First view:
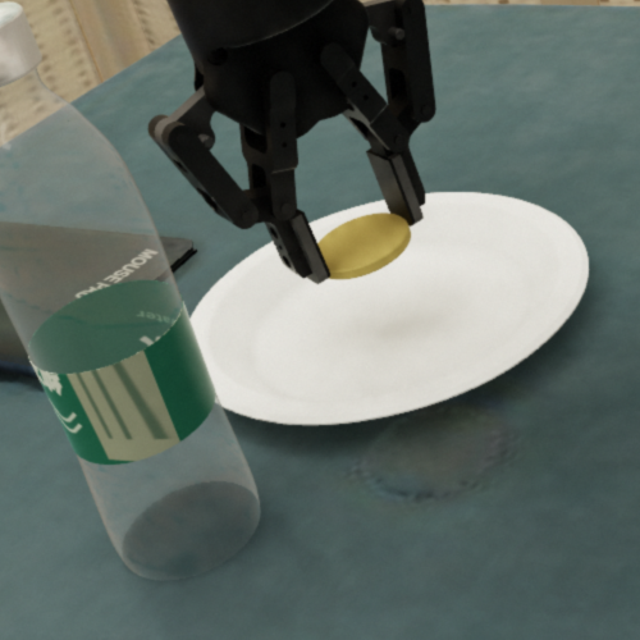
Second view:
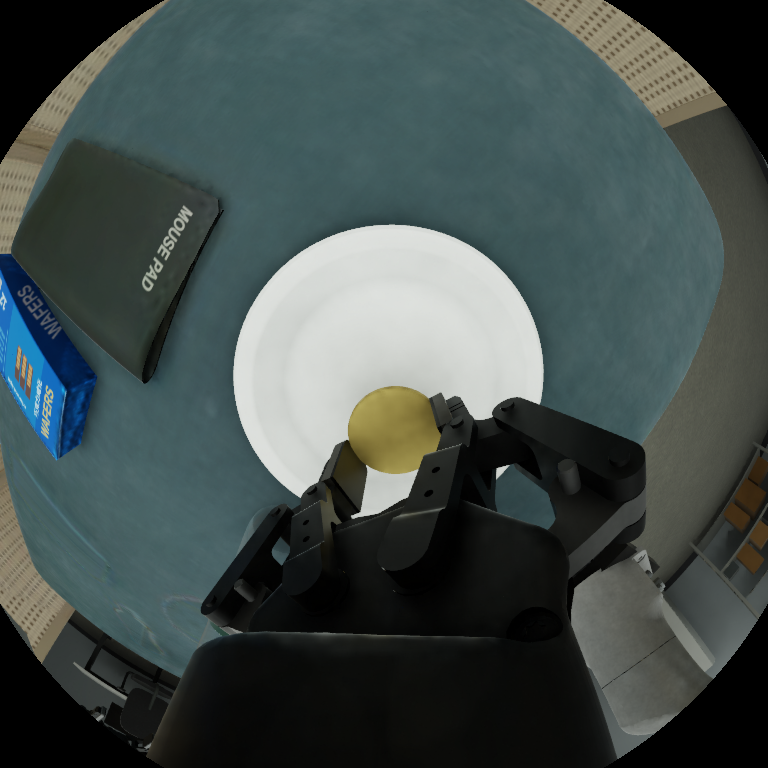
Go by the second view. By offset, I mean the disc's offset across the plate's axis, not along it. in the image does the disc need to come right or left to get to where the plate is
right
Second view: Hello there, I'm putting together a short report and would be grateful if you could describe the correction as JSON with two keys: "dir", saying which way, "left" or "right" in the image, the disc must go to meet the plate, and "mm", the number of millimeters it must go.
{"dir": "right", "mm": 3.7}
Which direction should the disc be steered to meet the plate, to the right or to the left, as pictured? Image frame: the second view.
It should be steered to the right.
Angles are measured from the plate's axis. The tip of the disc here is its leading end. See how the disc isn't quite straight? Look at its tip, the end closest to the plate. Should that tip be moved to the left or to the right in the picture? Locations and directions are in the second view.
Left
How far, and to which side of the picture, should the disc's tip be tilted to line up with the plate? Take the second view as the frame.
6° to the left
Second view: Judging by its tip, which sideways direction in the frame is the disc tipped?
Right
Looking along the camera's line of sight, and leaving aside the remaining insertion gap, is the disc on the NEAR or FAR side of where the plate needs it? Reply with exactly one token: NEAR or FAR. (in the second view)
FAR
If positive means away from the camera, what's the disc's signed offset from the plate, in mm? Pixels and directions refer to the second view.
+7.6 mm
